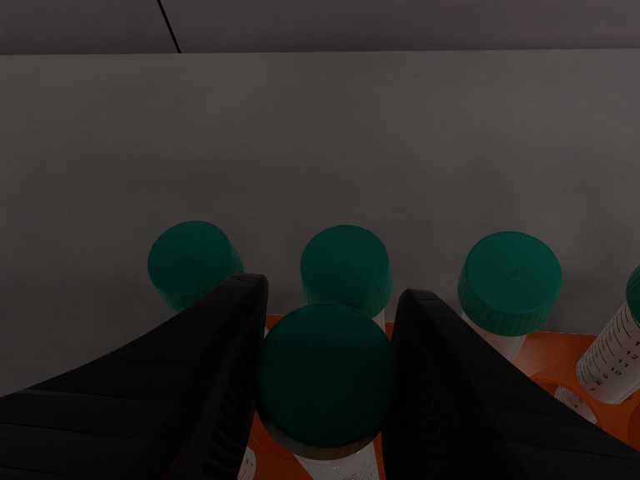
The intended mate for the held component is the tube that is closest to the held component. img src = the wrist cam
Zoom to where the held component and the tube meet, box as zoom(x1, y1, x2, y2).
zoom(190, 240, 430, 480)
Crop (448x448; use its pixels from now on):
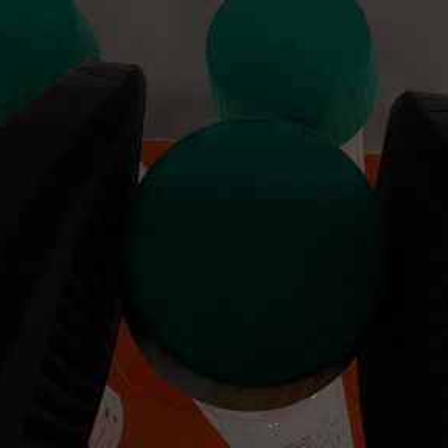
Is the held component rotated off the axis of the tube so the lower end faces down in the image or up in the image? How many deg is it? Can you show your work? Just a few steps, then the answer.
Lower end at [249, 273]
10 mm back along its center line: [255, 247]
If it were straight, that would be at [233, 234]
The difference has a component of 12.4 px down in the image
At about 13.17 px/mm, that's 12.4 / 13.17 = 0.9 mm
Its top leans asin(0.9 / 10) = 5° that way, so its lower end points up in the image
=> Up, 5 deg
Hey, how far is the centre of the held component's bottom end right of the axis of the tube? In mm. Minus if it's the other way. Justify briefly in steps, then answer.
Lower end at [249, 273], tube at [254, 345]
Gap along the axis ≈ 26.9 mm
Pushed straight on, it lands at [279, 348]
Its miss has a component of 24.3 px right
Scale that way ≈ 9.64 px/mm
Offset = 24.3 / 9.64 = 2.5 mm
=> 2.5
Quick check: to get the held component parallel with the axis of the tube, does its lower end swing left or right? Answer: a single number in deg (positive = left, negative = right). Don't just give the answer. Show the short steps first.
Lower end at [249, 273]
10 mm back along its center line: [255, 247]
If it were straight, that would be at [233, 234]
The difference has a component of 21.8 px right
At about 13.43 px/mm, that's 21.8 / 13.43 = 1.6 mm
Its top leans asin(1.6 / 10) = 9° that way, so its lower end points left
=> -9
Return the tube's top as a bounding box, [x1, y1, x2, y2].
[175, 268, 333, 430]
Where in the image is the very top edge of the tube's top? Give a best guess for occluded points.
[254, 266]
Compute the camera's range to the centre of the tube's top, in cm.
11.9 cm
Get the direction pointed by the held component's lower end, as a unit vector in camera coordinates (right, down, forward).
[-0.04, 0.42, 0.91]
